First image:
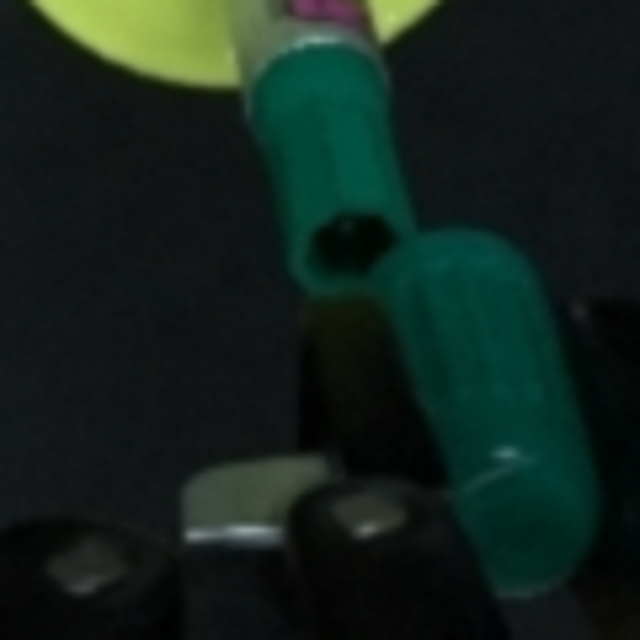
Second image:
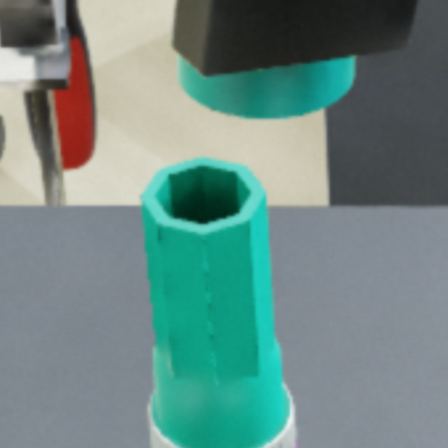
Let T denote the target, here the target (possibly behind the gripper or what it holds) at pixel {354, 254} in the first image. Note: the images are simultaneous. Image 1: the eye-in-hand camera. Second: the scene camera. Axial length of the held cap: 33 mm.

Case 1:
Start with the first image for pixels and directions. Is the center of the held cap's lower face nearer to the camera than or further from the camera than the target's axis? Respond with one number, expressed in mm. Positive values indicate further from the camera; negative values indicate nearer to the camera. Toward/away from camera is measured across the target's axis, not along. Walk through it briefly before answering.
The first image: leading end at [445, 312], target at [354, 254]
The second image: leading end at [263, 73], target at [202, 194]
Let g be the gap along the axis, d the offset away from the first image's camera, and s the offset to the right in the first image
s ≈ 6.9 mm
In the first image it looks 6.9 mm out along the axis: 0.56 g + 0.83 d - 0.03 s = 6.9
In the second image it looks 11.5 mm out along the axis: 0.78 g - 0.42 d - 0.46 s = 11.5
Solving: g = 17.2 mm, d = -3.0 mm
Final answer: -3.0
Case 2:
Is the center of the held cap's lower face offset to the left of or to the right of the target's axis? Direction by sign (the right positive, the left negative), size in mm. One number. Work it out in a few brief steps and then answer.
Leading end at [445, 312], target at [354, 254]
Gap along the axis ≈ 17.1 mm
Pushed straight on, it lands at [416, 212]
Its miss has a component of 70.5 px to the right
Scale that way ≈ 10.24 px/mm
Offset = 70.5 / 10.24 = 6.9 mm
Final answer: 6.9
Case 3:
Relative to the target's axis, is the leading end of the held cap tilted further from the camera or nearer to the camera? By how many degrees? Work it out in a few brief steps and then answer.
If it were straight, the held cap would be seen about 36° from end-on
It's seen about 32° from end-on
Its back end leans 36 - 32 = 4° nearer to the camera, so its leading end points further from the camera
Final answer: 4° further
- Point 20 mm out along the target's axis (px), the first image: [382, 374]
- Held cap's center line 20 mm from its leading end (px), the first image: [482, 437]
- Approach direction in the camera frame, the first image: [0.00, -0.53, 0.85]
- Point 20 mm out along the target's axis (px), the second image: [189, 38]
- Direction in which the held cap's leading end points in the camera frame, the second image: [0.11, 0.86, 0.49]
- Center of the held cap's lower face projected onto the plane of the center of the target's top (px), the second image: [271, 208]
